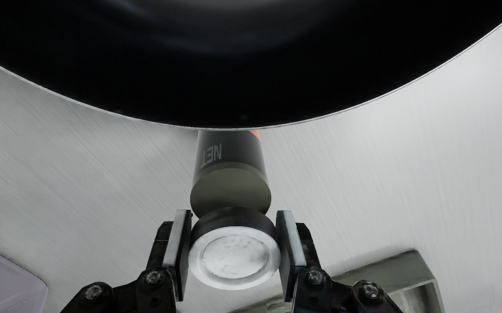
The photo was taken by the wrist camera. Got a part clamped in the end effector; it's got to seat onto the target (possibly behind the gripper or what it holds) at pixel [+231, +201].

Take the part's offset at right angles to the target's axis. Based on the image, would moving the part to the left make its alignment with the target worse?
No
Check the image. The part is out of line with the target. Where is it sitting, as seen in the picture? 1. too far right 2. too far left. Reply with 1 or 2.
1
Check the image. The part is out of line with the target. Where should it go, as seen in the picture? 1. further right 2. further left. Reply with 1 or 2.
2
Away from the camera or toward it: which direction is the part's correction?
Toward the camera.
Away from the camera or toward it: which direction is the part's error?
Away from the camera.
